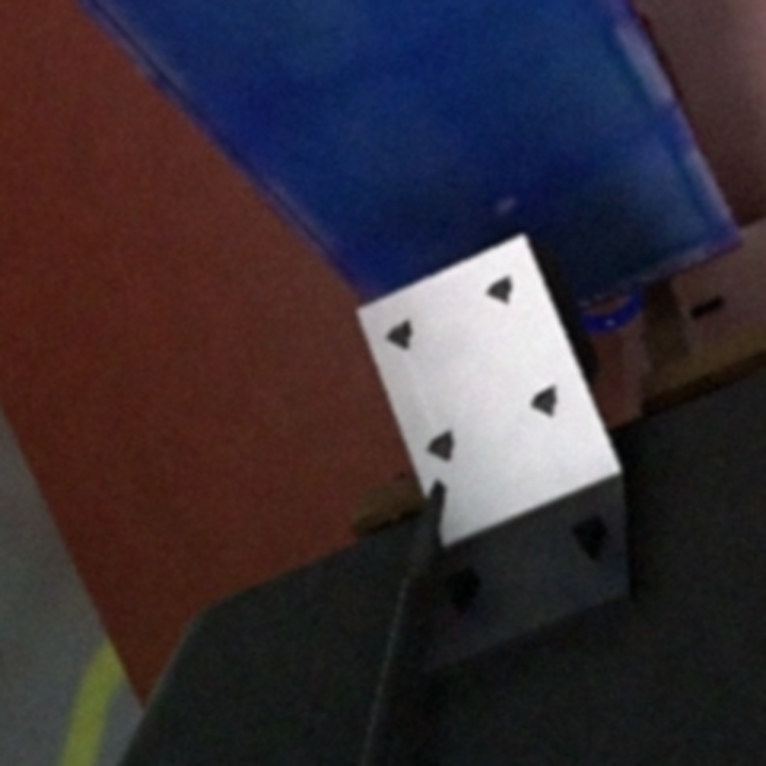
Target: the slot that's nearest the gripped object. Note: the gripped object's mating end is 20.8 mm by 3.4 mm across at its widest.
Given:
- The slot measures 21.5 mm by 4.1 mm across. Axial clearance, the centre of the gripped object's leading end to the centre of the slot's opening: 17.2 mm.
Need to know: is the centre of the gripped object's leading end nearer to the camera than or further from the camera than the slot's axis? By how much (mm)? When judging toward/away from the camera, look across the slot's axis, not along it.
Nearer, 9.8 mm

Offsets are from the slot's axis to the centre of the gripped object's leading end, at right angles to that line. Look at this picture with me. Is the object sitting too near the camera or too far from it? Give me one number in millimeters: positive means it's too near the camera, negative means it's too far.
+9.8 mm

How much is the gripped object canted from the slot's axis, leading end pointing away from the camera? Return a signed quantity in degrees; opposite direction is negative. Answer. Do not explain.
15

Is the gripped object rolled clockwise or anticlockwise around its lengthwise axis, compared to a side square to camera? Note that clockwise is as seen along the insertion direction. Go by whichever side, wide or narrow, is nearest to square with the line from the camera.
Clockwise
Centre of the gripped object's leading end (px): (617, 325)
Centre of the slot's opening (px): (683, 318)
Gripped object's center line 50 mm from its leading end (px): (529, 193)
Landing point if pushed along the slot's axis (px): (650, 374)
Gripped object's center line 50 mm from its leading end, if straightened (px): (512, 165)
